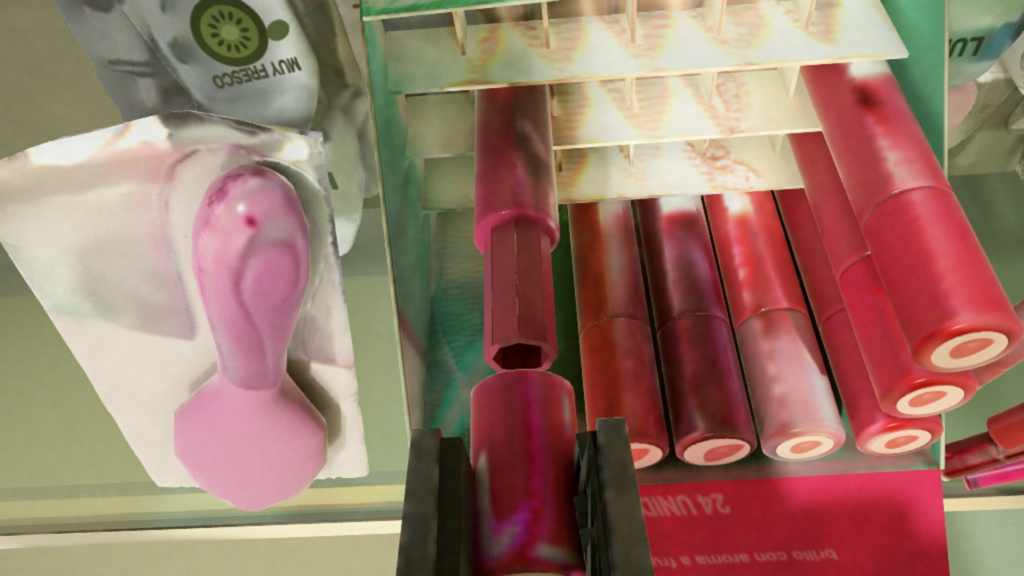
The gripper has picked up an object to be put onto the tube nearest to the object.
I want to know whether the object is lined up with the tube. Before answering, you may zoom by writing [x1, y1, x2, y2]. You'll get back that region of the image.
[280, 146, 710, 576]
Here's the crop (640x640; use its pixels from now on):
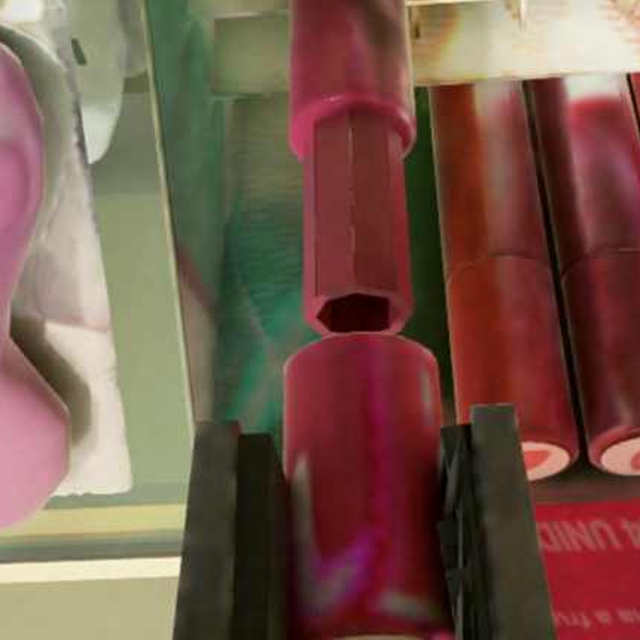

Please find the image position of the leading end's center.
(360, 367)

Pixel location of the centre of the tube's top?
(357, 315)

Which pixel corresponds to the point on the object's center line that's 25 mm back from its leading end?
(370, 598)

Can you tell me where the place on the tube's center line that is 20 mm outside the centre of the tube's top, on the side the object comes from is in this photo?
(363, 477)

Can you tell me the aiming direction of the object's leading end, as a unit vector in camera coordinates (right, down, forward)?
[-0.03, -0.81, 0.58]

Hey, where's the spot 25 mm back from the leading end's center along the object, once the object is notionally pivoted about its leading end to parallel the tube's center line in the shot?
(368, 598)

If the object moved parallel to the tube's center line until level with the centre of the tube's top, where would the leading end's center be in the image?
(358, 300)

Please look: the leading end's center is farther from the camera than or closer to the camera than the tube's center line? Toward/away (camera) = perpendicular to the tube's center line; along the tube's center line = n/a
Closer

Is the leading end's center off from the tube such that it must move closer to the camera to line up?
No

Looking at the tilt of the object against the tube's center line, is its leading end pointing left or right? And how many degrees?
0°

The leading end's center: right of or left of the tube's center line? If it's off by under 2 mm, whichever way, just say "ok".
ok

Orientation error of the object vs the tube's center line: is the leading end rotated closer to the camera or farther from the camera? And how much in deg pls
0°
